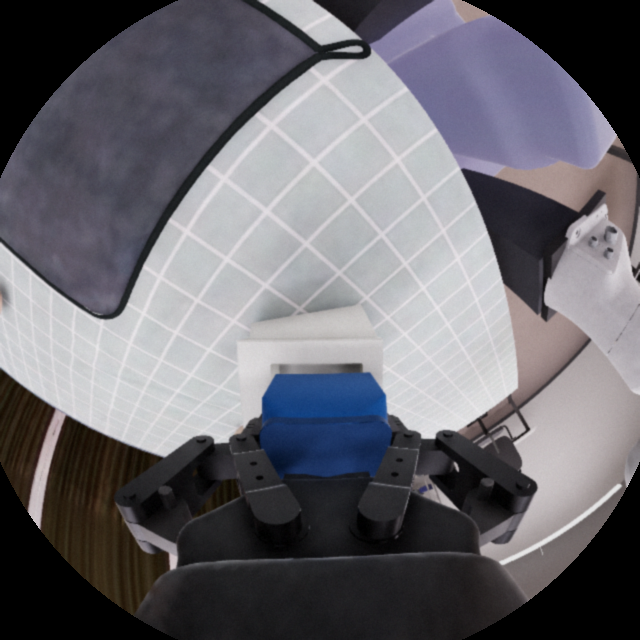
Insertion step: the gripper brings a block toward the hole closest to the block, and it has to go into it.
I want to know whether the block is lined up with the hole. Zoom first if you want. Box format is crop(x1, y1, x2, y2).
crop(190, 320, 410, 540)
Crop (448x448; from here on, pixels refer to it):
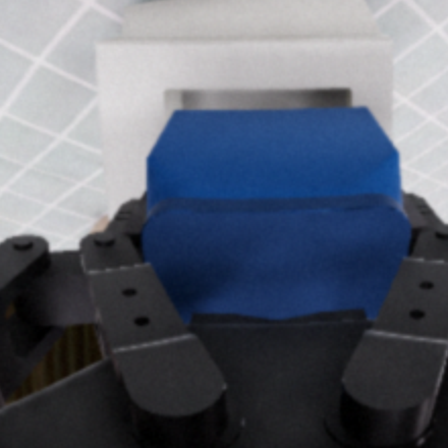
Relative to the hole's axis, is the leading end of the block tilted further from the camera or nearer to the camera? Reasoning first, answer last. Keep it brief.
Leading end at (272, 196)
50 mm back along its center line: (275, 289)
If it were straight, that would be at (256, 274)
The difference has a component of 11.1 px further from the camera
At about 3.38 px/mm, that's 11.1 / 3.38 = 3.3 mm
Its tail end leans asin(3.3 / 50) = 4° that way, so its leading end points nearer to the camera
So: nearer
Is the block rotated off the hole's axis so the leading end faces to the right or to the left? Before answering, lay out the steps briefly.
Leading end at (272, 196)
50 mm back along its center line: (275, 289)
If it were straight, that would be at (256, 274)
The difference has a component of 23.1 px to the right
At about 4.21 px/mm, that's 23.1 / 4.21 = 5.5 mm
Its tail end leans asin(5.5 / 50) = 6° that way, so its leading end points to the left
So: left
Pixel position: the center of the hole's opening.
(258, 179)
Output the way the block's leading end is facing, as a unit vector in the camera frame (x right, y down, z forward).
[0.00, -0.08, 1.00]
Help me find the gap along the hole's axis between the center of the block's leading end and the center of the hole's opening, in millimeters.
9.6
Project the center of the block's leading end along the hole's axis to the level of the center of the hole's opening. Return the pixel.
(274, 186)
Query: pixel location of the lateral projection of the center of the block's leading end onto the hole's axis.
(255, 189)
